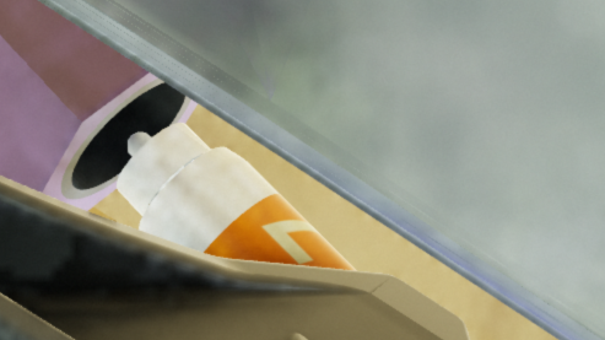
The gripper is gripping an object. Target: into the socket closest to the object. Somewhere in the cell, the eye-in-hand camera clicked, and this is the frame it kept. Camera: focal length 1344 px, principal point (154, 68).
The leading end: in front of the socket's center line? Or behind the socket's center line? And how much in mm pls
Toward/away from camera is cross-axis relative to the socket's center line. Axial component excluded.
5.2 mm in front
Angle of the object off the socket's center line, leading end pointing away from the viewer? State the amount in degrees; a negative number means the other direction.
0
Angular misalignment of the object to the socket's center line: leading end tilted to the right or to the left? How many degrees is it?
1° left
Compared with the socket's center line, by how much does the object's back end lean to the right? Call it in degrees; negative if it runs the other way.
1
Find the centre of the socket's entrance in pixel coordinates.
(130, 135)
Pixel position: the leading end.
(131, 136)
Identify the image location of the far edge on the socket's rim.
(145, 152)
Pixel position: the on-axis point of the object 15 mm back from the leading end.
(207, 214)
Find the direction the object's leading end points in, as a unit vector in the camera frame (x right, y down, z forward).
[-0.67, -0.66, 0.34]
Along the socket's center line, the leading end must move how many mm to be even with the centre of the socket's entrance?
2.0 mm
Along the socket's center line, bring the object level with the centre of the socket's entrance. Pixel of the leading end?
(122, 126)
